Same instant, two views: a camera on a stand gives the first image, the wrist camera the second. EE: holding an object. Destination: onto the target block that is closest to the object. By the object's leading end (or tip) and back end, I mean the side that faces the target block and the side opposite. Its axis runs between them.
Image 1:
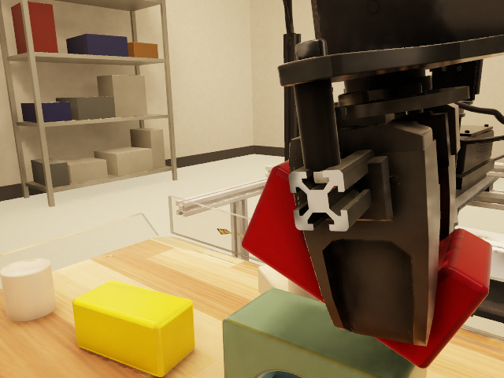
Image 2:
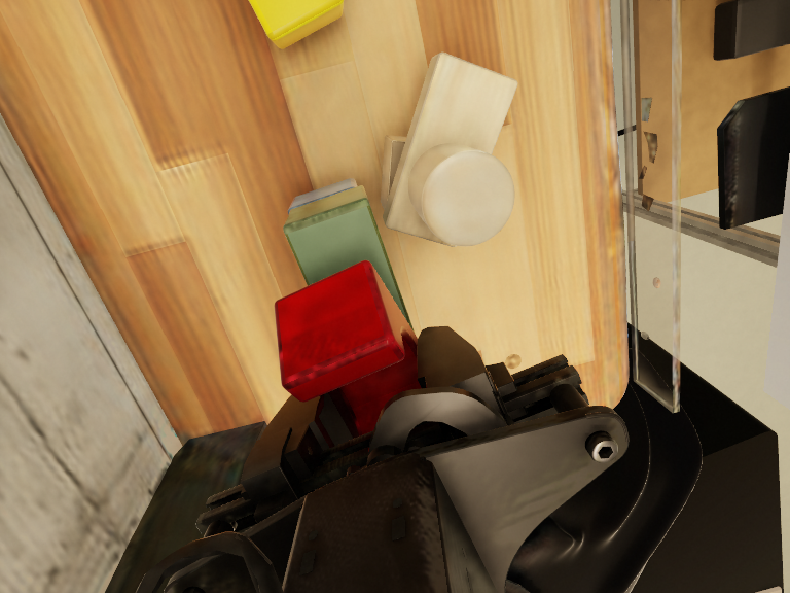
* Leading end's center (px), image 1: [340, 282]
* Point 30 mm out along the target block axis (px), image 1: [321, 237]
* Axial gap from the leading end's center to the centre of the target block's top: 17 mm
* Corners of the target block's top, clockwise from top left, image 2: [280, 228], [368, 197], [421, 350], [345, 376]
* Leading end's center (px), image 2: [362, 333]
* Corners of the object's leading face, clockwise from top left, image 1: [237, 247], [281, 217], [439, 315], [424, 374]
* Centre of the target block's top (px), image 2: [356, 293]
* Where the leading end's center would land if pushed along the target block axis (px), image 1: [339, 333]
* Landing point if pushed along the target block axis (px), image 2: [360, 311]
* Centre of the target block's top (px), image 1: [320, 324]
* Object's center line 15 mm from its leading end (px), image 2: [371, 371]
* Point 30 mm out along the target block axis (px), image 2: [359, 332]
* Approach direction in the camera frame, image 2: [-0.11, -0.38, 0.92]
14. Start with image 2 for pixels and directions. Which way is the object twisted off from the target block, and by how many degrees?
Counterclockwise, 7.1°
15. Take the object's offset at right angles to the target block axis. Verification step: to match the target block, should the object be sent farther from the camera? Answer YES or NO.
NO
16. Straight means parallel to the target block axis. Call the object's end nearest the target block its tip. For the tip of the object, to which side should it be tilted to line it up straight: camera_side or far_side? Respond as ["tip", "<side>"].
["tip", "far_side"]
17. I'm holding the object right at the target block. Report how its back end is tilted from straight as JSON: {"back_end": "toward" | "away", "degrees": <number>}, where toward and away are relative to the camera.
{"back_end": "away", "degrees": 24.7}
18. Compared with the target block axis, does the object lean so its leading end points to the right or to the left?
Left
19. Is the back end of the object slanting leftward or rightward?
It slants rightward.
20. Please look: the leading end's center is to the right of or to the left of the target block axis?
Right
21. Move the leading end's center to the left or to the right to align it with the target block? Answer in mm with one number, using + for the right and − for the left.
-1
